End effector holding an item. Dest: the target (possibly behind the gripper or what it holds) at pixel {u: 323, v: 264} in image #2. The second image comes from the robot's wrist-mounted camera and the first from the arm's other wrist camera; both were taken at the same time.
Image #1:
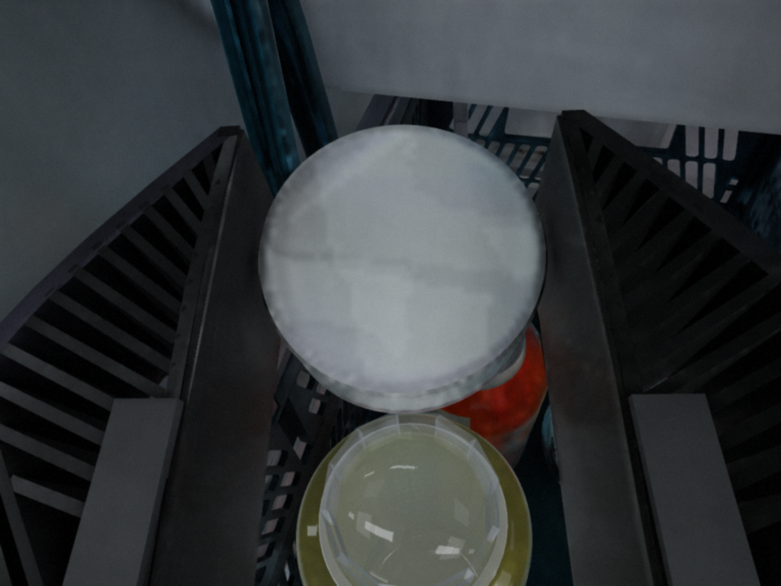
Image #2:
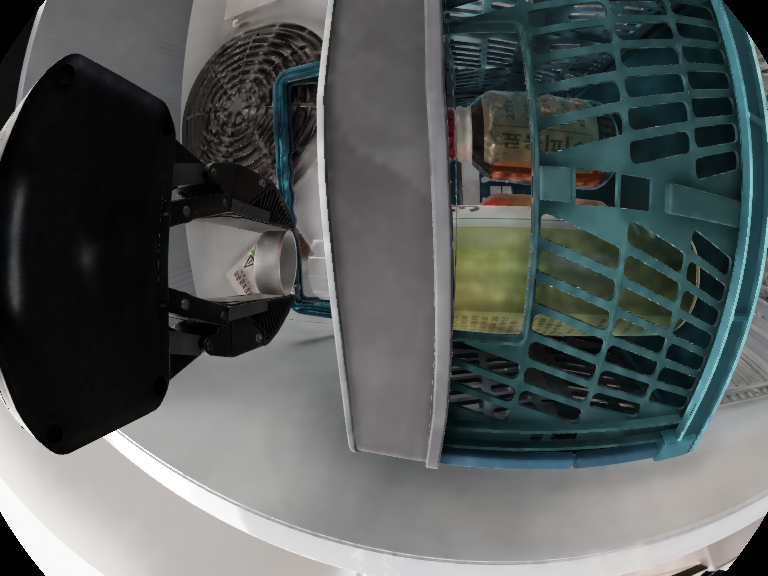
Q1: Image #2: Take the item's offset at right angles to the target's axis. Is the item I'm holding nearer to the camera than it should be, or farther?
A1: It's farther than it should be.
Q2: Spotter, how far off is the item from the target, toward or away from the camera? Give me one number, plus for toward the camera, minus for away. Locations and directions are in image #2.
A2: -23 mm
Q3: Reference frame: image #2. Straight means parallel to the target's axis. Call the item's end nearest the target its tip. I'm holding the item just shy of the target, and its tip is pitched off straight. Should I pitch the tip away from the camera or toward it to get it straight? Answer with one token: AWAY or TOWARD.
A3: TOWARD
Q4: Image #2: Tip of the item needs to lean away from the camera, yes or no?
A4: No
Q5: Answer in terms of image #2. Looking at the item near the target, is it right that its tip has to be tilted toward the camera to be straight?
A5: Yes
